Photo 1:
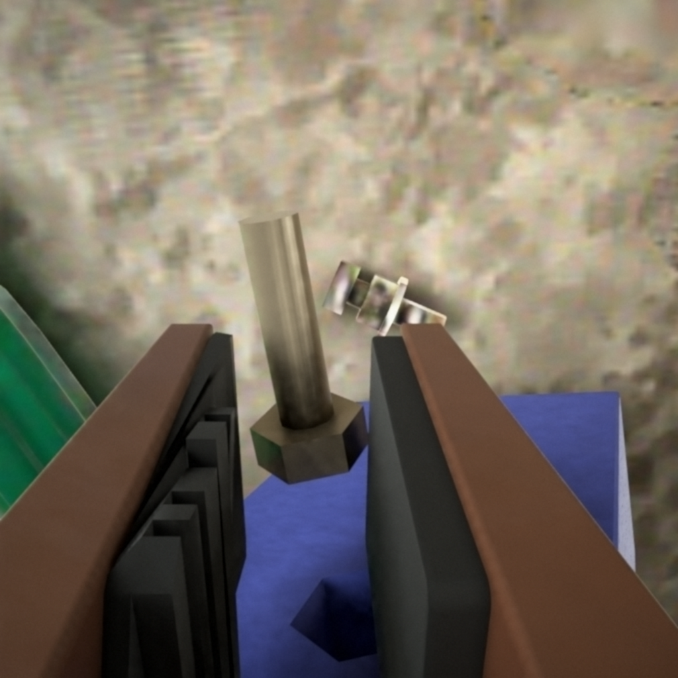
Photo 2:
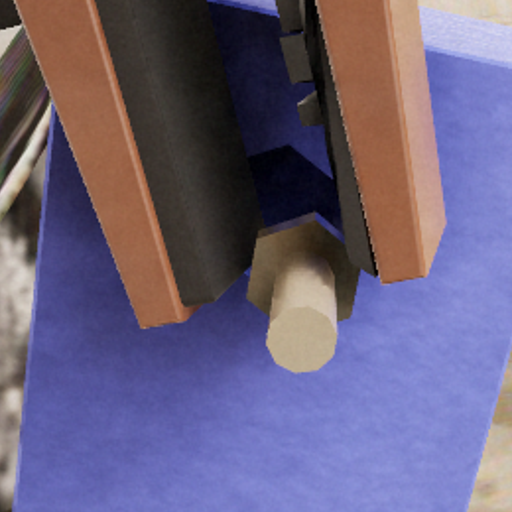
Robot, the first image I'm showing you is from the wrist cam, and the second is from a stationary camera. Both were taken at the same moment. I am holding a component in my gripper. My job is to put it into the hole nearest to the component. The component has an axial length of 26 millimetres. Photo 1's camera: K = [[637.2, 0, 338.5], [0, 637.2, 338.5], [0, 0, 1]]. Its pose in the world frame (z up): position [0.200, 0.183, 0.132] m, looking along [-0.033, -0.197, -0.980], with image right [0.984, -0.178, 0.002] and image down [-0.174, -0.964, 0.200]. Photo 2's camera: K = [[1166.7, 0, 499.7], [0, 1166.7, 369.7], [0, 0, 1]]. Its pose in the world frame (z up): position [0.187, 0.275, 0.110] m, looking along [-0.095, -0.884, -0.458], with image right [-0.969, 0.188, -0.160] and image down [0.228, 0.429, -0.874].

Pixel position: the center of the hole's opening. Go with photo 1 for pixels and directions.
(369, 607)
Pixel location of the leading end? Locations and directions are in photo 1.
(314, 453)
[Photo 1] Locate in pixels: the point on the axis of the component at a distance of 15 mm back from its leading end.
(288, 324)
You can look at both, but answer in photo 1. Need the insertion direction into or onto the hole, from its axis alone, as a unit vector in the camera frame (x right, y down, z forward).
[0.18, 0.96, 0.20]
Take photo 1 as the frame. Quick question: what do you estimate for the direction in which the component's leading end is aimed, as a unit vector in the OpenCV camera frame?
[0.16, 0.93, 0.33]
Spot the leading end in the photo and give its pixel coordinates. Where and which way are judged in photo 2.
(305, 268)
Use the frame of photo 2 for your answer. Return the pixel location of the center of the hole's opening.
(275, 217)
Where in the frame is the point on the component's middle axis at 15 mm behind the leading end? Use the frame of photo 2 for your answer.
(303, 305)
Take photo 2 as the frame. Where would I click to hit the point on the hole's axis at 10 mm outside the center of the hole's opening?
(277, 245)
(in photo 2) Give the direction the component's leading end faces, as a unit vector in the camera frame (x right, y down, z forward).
[-0.15, -0.31, 0.94]
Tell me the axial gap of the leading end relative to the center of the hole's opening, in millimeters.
19.7
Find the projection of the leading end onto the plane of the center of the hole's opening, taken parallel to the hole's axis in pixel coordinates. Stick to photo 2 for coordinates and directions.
(298, 211)
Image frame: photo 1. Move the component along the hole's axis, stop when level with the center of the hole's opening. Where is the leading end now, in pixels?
(345, 611)
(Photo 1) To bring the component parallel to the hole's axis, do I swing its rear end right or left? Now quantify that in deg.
0°
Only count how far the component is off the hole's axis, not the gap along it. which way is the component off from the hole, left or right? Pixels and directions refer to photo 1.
left
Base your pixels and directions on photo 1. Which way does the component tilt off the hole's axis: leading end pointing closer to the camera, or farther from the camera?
farther
